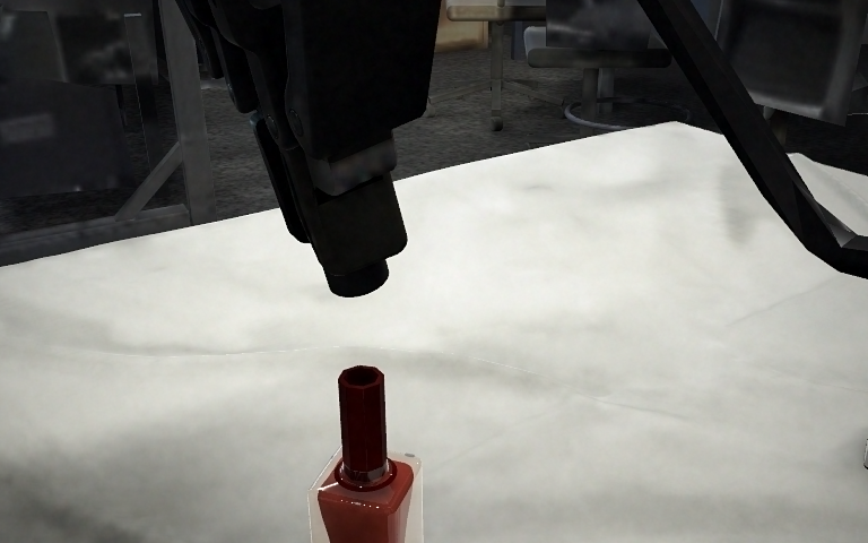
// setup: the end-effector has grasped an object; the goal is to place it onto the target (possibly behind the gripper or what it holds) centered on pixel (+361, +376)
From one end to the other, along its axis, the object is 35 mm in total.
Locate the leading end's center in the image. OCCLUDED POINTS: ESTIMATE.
(359, 279)

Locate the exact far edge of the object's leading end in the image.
(357, 263)

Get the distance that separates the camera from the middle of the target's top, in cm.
24.9 cm

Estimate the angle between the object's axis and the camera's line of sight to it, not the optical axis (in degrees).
58

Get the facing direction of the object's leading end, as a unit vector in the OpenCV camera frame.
[0.20, 0.82, 0.53]

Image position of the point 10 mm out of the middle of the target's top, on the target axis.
(359, 345)

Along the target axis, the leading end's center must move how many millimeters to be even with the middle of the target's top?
25.6 mm

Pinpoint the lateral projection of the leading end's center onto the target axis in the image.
(357, 293)

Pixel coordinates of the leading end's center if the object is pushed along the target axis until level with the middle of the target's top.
(363, 361)

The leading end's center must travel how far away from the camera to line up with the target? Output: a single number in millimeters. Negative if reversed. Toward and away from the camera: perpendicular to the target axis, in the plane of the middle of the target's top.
-8.2

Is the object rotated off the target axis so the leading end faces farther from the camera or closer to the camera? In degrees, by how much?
7° farther

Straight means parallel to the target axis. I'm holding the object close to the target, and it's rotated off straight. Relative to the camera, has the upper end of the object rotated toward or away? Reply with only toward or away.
toward
